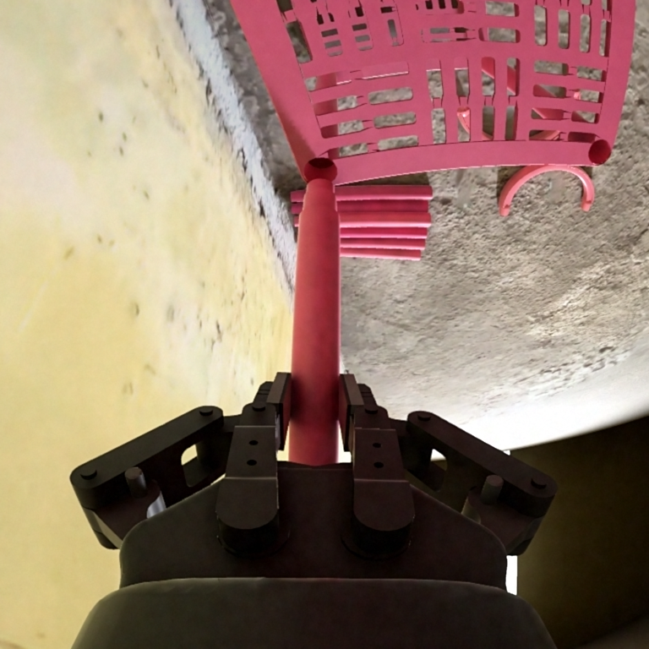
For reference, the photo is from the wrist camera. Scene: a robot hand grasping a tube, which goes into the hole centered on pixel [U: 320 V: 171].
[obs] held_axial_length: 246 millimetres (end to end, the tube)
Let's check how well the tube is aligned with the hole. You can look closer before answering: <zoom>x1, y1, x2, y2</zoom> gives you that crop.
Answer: <zoom>210, 120, 350, 260</zoom>
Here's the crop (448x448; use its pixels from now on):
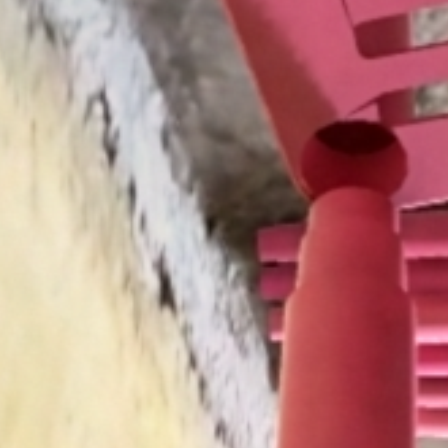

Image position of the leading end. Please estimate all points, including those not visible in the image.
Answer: [353, 216]

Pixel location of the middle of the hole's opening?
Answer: [354, 164]

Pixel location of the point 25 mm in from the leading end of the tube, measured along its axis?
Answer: [350, 313]

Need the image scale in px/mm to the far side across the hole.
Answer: 4.2

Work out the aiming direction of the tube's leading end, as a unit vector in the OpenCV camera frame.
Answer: [0.02, -0.96, 0.29]

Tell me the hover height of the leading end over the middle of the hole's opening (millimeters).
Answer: 2.8

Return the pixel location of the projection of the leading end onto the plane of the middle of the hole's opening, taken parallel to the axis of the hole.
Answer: [354, 209]

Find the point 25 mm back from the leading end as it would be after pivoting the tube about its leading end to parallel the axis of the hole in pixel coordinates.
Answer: [349, 291]

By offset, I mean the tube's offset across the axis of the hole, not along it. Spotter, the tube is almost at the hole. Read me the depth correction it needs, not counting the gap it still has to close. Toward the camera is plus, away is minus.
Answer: +11.0 mm

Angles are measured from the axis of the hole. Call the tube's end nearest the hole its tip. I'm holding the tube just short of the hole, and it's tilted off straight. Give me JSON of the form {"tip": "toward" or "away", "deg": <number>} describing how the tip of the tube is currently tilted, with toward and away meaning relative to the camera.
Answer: {"tip": "toward", "deg": 14.4}
